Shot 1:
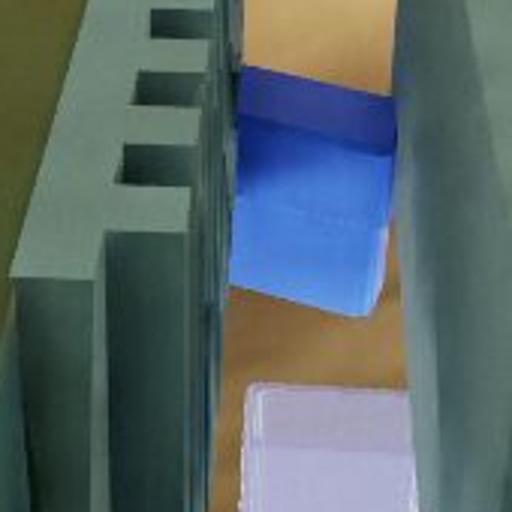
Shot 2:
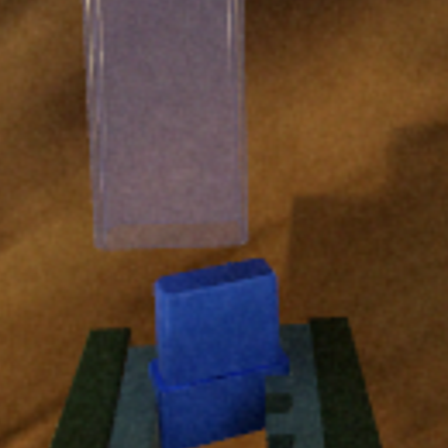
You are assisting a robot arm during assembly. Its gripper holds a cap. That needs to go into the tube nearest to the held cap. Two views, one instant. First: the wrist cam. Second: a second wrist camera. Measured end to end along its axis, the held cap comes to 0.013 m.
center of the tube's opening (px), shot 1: [339, 418]
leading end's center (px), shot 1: [298, 281]
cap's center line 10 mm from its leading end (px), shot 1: [304, 143]
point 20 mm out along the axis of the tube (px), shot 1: [362, 140]
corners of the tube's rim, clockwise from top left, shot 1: [255, 388], [422, 397], [425, 449], [252, 440]
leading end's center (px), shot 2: [215, 275]
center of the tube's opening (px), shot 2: [173, 233]
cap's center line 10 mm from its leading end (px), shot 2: [220, 392]
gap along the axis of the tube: 5.7 mm
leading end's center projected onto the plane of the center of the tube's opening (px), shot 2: [213, 205]
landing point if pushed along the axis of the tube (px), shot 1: [293, 353]

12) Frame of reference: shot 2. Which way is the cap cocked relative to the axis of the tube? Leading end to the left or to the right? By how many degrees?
left, 1°

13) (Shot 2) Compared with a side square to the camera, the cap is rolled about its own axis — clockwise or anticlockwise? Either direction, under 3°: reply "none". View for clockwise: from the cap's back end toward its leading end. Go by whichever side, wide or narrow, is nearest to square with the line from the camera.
clockwise

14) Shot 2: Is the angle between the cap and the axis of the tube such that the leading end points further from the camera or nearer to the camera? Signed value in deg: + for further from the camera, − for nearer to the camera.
0

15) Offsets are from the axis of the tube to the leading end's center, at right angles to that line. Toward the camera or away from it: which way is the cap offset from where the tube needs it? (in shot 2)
Away

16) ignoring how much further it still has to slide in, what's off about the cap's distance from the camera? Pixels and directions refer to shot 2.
it's too far

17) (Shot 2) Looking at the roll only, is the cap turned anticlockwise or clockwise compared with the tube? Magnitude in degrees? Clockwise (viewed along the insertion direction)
clockwise, 17°

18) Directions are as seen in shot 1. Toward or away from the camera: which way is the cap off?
Away from the camera

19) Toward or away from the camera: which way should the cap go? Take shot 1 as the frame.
Toward the camera

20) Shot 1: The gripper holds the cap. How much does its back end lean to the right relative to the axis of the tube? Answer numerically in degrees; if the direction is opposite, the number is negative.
-1
